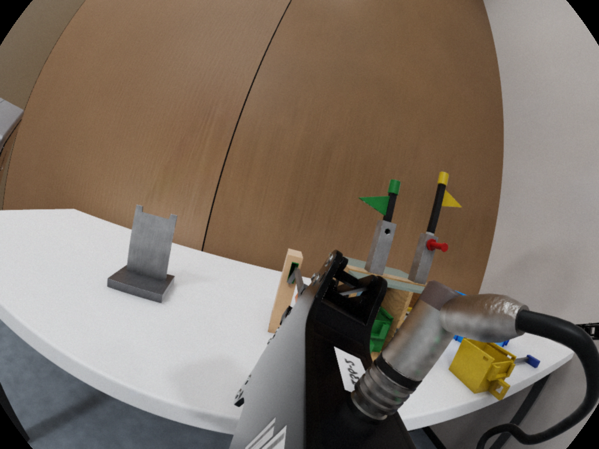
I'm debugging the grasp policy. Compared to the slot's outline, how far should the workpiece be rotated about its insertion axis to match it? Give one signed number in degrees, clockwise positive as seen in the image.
-18°
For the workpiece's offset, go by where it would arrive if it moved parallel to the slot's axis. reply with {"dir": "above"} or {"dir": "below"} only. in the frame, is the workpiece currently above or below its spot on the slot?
{"dir": "below"}
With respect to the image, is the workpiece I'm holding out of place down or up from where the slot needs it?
down
